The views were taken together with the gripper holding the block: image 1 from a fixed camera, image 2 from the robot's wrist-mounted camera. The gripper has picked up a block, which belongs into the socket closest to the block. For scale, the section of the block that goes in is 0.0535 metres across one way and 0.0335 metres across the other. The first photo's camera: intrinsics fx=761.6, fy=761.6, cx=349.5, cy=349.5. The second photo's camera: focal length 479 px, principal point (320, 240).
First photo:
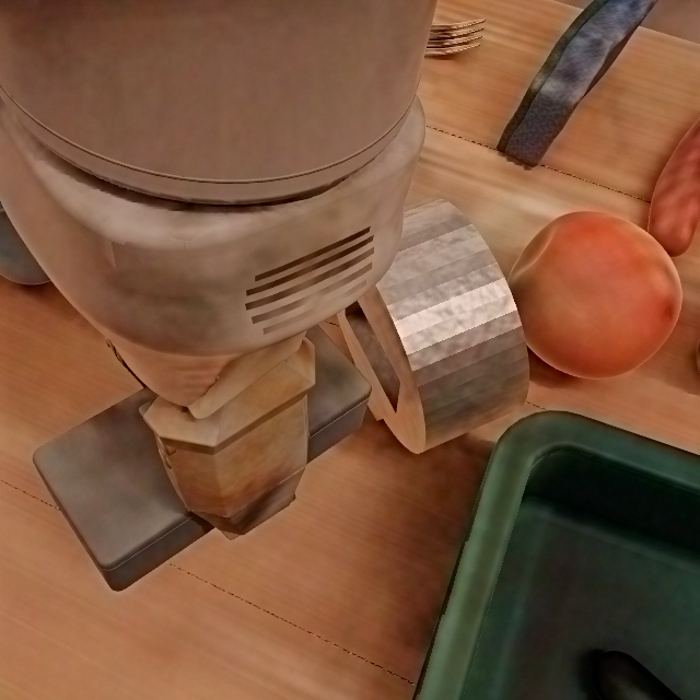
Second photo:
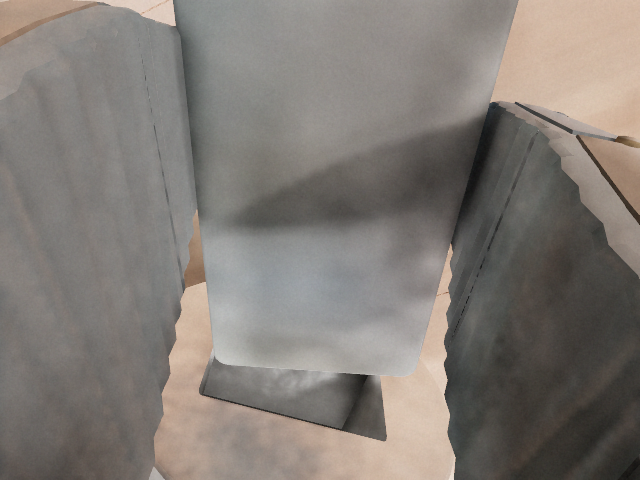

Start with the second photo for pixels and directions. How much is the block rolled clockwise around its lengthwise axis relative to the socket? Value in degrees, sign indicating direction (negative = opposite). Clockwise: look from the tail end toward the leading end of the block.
-1

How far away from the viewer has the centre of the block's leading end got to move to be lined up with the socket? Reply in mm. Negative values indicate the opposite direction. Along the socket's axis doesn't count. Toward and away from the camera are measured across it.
-0.5

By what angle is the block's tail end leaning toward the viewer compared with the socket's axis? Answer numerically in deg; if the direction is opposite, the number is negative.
12

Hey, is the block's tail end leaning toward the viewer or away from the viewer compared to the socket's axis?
toward

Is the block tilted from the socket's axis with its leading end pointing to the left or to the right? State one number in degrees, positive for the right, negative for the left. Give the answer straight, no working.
12

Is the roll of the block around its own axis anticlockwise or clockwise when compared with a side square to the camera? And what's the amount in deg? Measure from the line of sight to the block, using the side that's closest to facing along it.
1 deg anticlockwise
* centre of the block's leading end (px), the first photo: (331, 362)
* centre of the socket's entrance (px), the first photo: (370, 346)
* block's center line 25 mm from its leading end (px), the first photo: (285, 391)
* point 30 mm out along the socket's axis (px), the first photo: (307, 371)
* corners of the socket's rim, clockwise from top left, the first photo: (344, 276), (400, 381), (396, 414), (345, 316)
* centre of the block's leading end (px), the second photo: (317, 326)
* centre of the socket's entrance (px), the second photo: (299, 374)
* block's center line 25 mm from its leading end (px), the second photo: (322, 260)
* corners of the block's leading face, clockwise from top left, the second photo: (239, 282), (399, 293), (411, 380), (217, 367)
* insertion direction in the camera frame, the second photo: [-0.31, 0.84, 0.44]
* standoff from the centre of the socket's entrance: 18.7 mm
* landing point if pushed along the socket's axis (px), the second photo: (298, 372)
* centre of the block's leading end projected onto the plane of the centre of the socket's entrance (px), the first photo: (370, 347)
